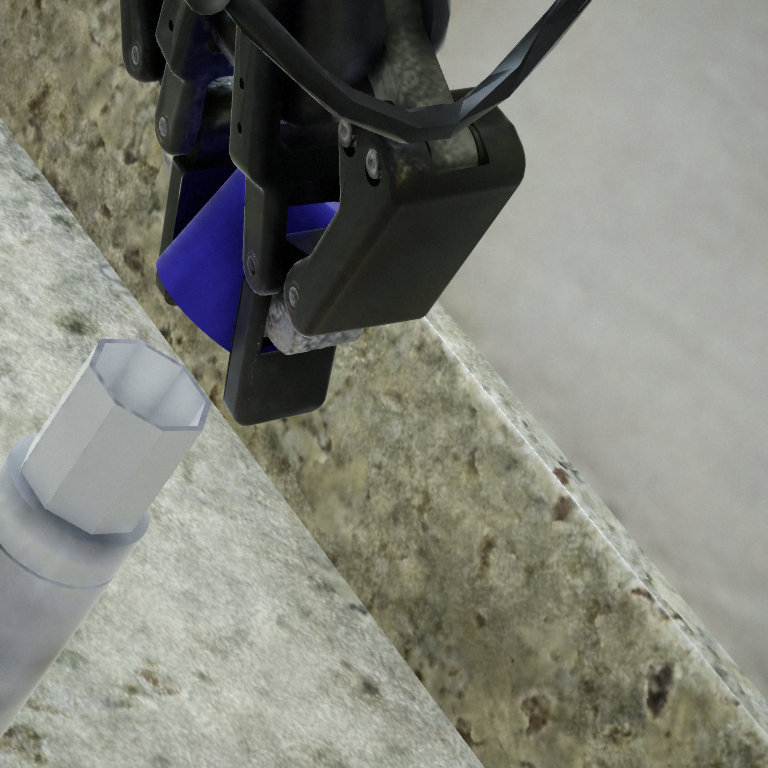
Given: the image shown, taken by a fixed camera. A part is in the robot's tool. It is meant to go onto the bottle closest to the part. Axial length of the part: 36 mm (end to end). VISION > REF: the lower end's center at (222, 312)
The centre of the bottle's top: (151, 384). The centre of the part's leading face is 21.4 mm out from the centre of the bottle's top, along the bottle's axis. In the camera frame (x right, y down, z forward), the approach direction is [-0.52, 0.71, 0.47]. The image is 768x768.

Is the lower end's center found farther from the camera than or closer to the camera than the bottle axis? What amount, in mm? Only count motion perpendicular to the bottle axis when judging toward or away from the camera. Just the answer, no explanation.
5.8 mm farther
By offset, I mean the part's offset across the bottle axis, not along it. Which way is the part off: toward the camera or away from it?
Away from the camera, 5.8 mm.
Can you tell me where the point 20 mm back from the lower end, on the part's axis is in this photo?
(281, 245)
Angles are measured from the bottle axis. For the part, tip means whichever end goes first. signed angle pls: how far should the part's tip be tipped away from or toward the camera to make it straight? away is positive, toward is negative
+10°
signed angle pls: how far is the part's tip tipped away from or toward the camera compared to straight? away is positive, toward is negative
-10°
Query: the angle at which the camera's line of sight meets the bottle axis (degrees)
59
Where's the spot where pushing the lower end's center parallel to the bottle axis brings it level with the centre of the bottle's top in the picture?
(174, 383)
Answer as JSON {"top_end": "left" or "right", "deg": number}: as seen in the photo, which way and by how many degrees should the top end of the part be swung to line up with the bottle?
{"top_end": "left", "deg": 7}
